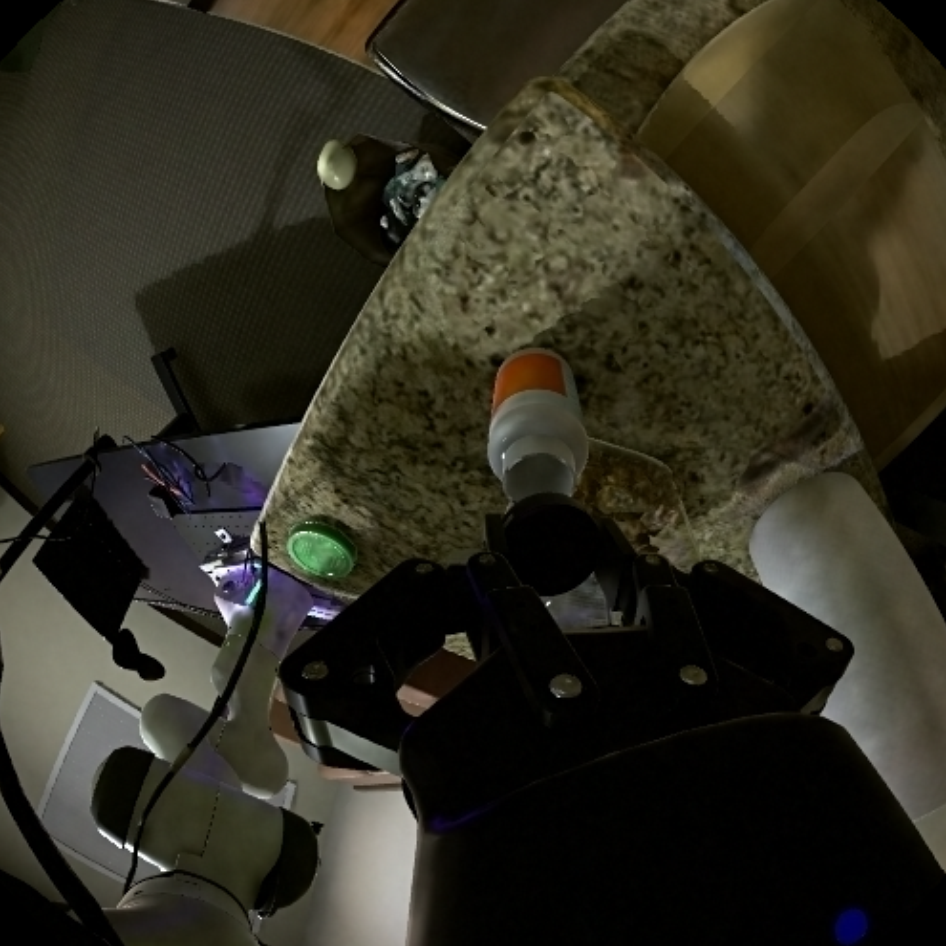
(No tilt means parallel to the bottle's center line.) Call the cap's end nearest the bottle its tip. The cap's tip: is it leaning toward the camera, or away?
away
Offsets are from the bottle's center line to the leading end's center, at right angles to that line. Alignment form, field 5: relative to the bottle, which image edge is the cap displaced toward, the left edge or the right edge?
Right edge
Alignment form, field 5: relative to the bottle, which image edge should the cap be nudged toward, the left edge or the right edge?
Left edge
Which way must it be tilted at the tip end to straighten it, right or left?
right
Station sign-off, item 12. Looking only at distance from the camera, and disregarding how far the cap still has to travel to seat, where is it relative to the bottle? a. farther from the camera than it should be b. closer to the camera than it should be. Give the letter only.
a
